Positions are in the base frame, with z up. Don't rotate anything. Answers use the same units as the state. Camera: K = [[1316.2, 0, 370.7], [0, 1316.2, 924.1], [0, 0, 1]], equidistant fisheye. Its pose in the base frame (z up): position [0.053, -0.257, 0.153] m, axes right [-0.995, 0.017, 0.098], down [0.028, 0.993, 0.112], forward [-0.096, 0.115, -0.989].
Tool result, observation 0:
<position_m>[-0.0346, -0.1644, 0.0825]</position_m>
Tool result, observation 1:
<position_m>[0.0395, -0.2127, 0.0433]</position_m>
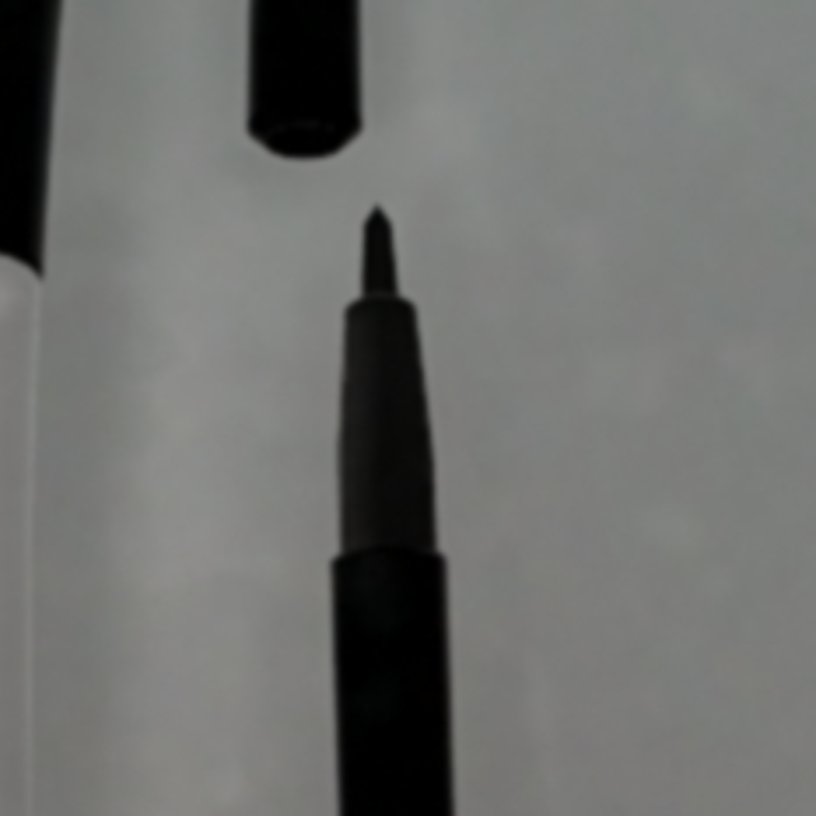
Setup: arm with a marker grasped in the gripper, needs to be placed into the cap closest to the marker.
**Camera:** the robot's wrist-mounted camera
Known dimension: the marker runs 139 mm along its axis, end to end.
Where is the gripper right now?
[0.0395, -0.2127, 0.0433]
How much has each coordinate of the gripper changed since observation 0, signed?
[0.0741, -0.0483, -0.0392]
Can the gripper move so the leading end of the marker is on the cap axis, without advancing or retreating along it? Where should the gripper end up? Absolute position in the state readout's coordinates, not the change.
[0.0456, -0.2127, 0.0419]
